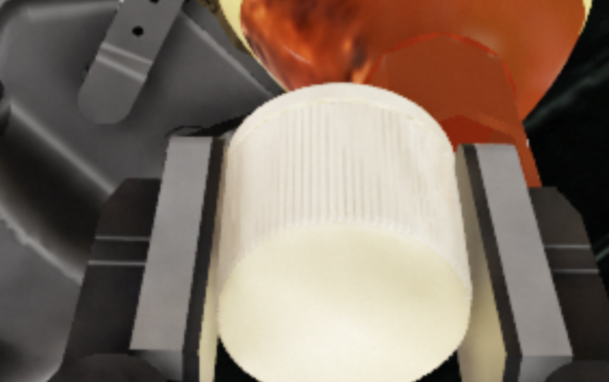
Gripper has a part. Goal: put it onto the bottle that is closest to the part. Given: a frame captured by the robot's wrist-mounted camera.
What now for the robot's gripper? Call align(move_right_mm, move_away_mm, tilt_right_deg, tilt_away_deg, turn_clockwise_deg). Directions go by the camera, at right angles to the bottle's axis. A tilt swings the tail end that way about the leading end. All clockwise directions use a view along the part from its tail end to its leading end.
align(14.8, 6.9, 2, -8, 0)
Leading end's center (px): [341, 171]
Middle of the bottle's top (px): [453, 184]
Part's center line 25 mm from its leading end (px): [345, 318]
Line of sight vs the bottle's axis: 34 deg
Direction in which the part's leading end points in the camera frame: [-0.03, -0.51, 0.86]
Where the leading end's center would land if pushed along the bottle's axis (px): [340, 155]
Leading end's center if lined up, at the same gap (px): [456, 200]
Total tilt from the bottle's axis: 8 deg
